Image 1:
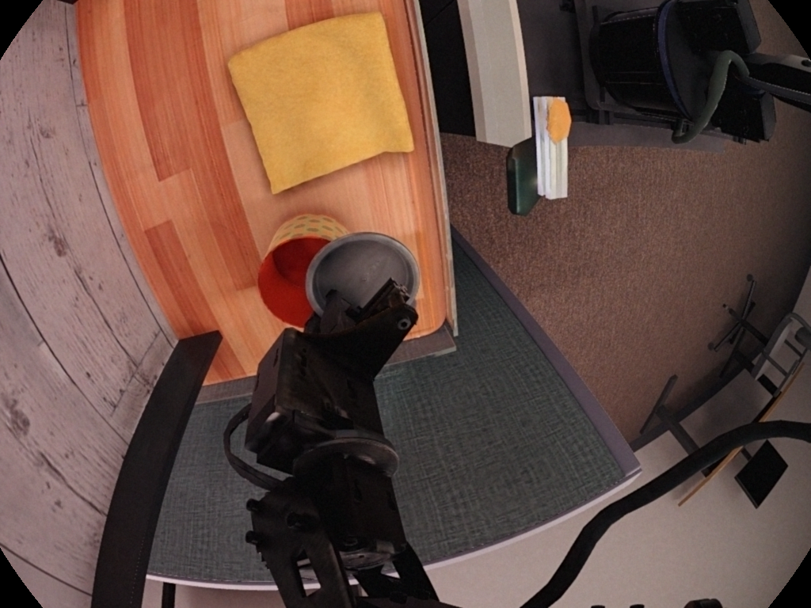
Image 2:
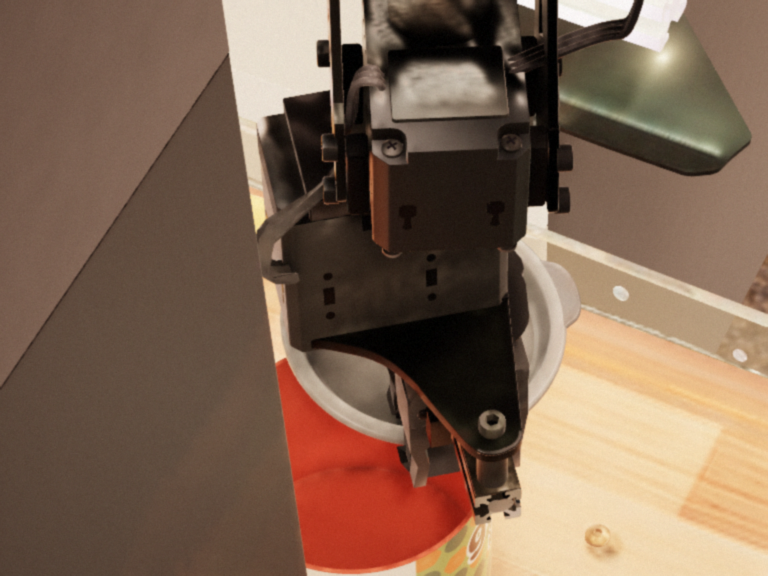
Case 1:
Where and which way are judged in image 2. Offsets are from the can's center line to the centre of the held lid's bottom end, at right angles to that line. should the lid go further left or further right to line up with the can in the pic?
further left
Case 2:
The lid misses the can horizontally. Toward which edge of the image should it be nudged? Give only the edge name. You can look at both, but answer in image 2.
left
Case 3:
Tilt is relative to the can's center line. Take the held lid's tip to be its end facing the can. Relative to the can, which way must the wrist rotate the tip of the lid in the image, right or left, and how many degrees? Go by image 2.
Right, 4 degrees
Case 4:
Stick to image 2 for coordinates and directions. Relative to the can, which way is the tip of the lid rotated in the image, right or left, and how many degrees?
Left, 4 degrees
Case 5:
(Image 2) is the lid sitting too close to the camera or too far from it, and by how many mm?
too far from the camera, 28.1 mm
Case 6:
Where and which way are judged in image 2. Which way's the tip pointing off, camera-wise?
Away from the camera.
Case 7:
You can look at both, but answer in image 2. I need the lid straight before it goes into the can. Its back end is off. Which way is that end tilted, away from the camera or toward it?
Toward the camera.
